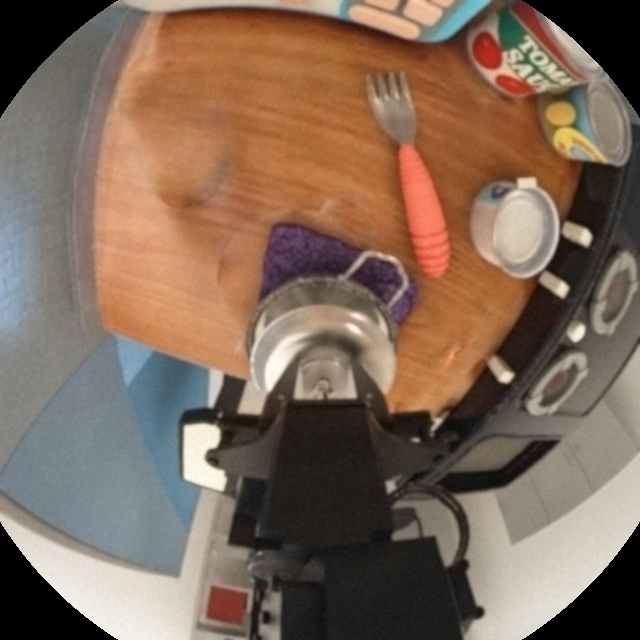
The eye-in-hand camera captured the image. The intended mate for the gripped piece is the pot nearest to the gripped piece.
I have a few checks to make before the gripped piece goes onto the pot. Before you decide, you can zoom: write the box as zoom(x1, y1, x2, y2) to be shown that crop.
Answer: zoom(200, 180, 480, 460)
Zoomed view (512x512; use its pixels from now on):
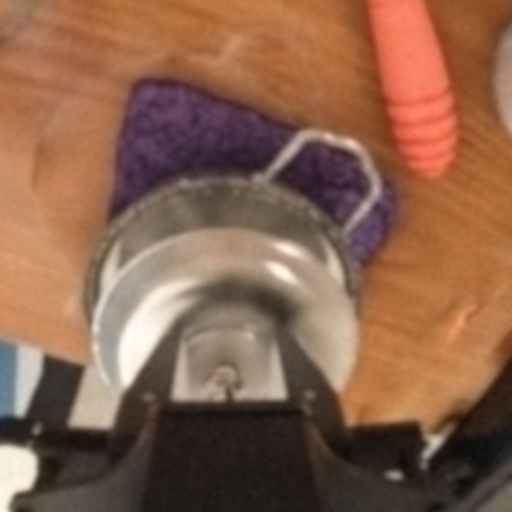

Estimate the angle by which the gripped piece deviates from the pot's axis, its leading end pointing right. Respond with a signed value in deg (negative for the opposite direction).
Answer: 0

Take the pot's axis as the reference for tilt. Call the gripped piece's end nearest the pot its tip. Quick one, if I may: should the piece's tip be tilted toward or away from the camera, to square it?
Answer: Toward

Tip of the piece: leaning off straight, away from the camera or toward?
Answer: Away

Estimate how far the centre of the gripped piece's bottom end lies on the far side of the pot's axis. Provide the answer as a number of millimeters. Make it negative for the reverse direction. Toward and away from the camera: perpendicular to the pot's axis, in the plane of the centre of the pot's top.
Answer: +9.5

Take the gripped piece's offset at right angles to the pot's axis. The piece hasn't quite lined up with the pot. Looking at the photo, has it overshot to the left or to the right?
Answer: It has overshot to the right.

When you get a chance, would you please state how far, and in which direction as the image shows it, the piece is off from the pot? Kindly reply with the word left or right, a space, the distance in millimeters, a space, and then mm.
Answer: right 1.2 mm
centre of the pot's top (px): (221, 313)
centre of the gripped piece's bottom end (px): (224, 354)
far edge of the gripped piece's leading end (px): (224, 446)
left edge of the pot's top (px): (83, 311)
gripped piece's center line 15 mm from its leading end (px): (224, 380)
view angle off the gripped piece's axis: 36°
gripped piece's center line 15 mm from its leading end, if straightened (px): (224, 383)
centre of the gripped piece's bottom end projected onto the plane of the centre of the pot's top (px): (224, 333)
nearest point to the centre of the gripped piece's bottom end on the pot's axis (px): (221, 333)
